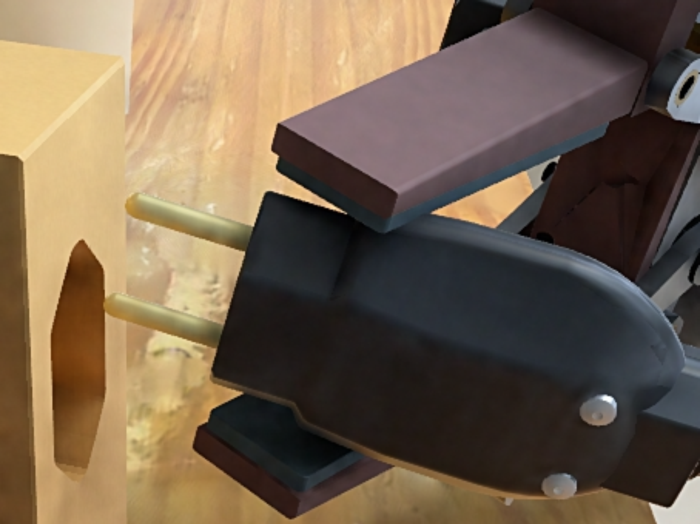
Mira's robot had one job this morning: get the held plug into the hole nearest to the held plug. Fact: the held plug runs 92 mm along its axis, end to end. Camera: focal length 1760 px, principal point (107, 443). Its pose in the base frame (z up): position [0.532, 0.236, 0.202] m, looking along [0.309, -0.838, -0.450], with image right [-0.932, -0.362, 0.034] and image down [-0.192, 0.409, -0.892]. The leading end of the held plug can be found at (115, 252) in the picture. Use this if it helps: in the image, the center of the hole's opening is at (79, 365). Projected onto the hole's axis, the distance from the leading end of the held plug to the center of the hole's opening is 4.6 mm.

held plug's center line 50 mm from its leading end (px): (446, 355)
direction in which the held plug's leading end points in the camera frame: [-0.95, -0.30, 0.07]
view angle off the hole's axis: 71°
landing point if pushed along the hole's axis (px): (86, 247)
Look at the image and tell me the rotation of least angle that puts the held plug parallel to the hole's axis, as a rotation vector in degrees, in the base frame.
[0, 12, -9]
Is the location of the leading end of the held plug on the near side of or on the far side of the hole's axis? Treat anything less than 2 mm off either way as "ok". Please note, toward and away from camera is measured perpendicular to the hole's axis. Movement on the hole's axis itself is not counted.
near side
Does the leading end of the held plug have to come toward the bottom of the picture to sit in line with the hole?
yes
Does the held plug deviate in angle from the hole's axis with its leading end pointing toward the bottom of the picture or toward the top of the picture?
up
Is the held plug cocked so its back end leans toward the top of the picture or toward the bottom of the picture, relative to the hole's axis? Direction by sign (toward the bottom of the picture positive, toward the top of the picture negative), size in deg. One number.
+7
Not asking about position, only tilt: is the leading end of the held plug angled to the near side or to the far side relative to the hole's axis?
near side
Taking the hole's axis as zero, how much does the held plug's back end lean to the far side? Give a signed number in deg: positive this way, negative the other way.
+13
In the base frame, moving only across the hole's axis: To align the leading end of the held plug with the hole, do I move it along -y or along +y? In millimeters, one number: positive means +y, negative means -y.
+1
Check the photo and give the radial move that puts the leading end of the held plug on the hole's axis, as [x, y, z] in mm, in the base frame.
[0.0, 1.2, -18.5]
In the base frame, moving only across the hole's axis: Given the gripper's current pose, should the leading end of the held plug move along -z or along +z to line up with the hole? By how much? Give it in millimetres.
-z, 18 mm
